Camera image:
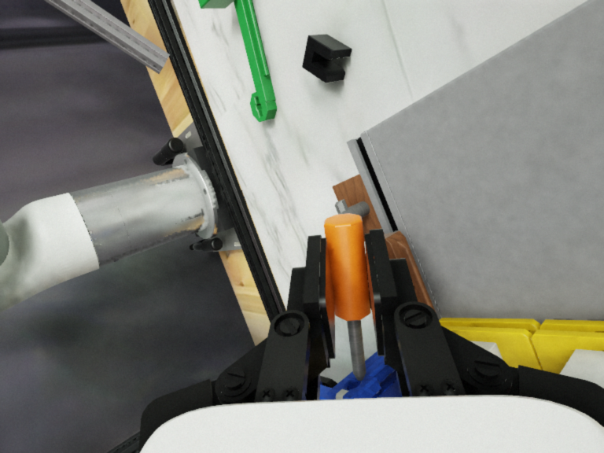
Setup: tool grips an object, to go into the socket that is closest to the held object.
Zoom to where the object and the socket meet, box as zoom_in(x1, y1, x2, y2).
zoom_in(310, 320, 410, 420)
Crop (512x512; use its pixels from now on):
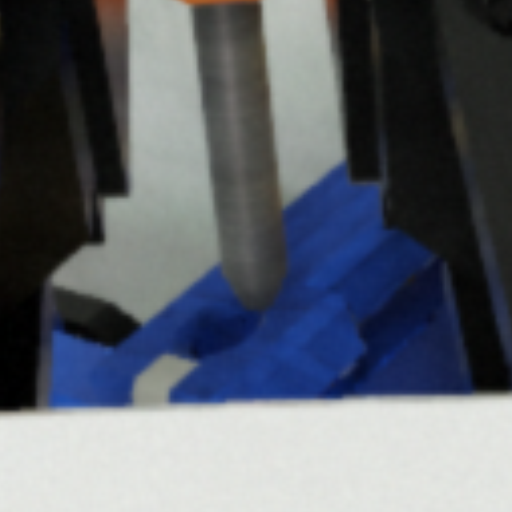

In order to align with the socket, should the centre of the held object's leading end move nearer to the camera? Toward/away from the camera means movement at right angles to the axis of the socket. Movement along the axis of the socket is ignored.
No

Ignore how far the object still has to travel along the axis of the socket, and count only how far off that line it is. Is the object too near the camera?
Yes

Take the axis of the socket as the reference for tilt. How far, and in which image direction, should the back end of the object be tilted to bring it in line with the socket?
13° to the left

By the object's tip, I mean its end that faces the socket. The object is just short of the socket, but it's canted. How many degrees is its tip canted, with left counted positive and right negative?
+13°

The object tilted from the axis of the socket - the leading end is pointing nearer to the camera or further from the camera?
Further

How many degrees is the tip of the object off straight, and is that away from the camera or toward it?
16°, away from the camera

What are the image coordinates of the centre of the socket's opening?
(219, 327)

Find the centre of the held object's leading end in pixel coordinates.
(258, 302)

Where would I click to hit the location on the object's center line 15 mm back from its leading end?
(243, 162)

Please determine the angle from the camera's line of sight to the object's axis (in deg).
49

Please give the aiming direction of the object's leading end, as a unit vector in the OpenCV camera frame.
[0.14, 0.94, 0.30]

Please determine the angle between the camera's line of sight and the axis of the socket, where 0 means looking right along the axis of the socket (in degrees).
64

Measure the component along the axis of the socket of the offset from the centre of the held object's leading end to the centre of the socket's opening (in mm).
2.9

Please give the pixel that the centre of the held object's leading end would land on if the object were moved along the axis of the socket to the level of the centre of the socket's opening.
(270, 331)
